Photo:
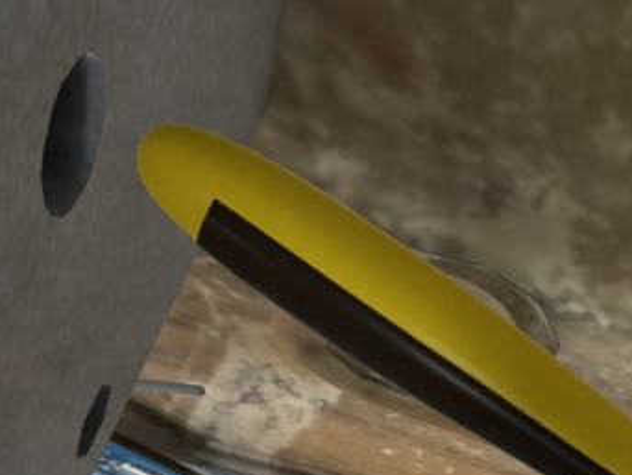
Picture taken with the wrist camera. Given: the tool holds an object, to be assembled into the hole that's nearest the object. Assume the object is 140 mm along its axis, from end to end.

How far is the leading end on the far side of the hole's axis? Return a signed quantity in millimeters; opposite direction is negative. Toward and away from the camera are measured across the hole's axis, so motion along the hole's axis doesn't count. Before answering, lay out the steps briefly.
Leading end at (145, 145), hole at (75, 139)
Gap along the axis ≈ 3.3 mm
Pushed straight in, it lands at (92, 120)
Its miss has a component of 11.4 px further from the camera
Scale that way ≈ 4.62 px/mm
Offset = 11.4 / 4.62 = 2.5 mm
Answer: 2.5

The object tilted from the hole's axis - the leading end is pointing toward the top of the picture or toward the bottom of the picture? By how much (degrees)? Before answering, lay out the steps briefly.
Leading end at (145, 145)
30 mm back along its center line: (492, 380)
If it were straight, that would be at (521, 322)
The difference has a component of 64.6 px toward the bottom of the picture
At about 10.98 px/mm, that's 64.6 / 10.98 = 5.9 mm
Its back end leans asin(5.9 / 30) = 11° that way, so its leading end points toward the top of the picture
Answer: Up, 11°
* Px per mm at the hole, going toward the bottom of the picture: 14.8
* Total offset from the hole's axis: 3.0 mm
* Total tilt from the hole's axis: 11°
